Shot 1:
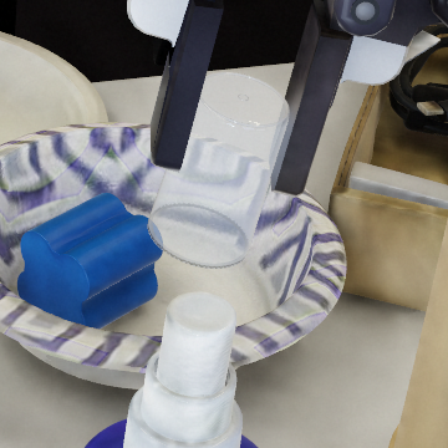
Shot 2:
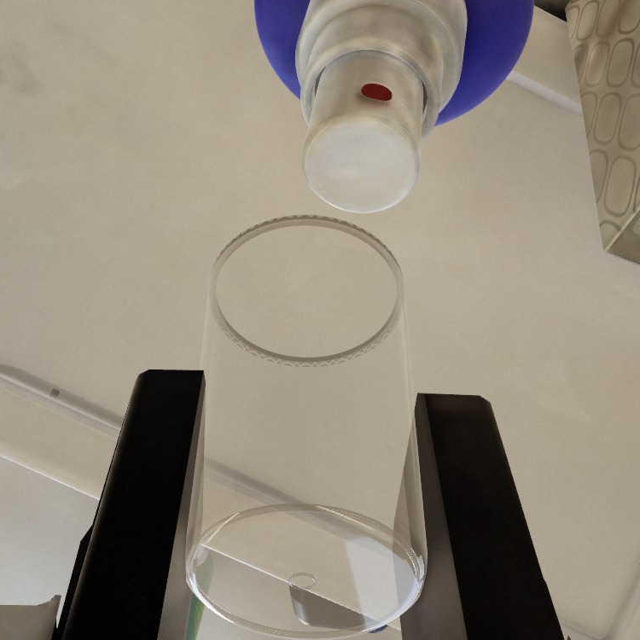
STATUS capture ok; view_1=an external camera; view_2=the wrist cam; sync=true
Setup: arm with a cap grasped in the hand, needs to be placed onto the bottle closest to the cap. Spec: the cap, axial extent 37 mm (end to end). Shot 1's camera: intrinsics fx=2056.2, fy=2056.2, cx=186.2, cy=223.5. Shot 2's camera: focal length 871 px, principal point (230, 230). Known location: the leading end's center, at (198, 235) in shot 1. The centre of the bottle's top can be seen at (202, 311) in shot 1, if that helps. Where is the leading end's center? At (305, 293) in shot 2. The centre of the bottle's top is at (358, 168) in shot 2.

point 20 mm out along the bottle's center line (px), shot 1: (212, 240)
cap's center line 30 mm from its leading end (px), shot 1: (234, 124)
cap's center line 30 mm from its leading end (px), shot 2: (303, 511)
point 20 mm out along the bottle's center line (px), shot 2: (340, 258)
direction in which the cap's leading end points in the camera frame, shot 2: [0.08, -0.60, 0.79]
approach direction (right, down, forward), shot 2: [0.22, -0.59, 0.78]
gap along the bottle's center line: 23.3 mm
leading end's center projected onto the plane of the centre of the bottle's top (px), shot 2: (331, 185)
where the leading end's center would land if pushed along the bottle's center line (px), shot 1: (187, 319)
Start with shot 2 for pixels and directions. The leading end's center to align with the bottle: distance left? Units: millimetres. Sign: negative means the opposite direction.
-3.0
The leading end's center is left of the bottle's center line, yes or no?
yes
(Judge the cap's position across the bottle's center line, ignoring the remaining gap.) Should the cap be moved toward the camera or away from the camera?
toward the camera
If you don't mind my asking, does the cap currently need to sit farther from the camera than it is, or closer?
closer
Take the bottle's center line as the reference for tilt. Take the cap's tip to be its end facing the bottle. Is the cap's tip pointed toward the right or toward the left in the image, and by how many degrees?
Toward the left, 9°
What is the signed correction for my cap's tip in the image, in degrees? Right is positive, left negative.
9°
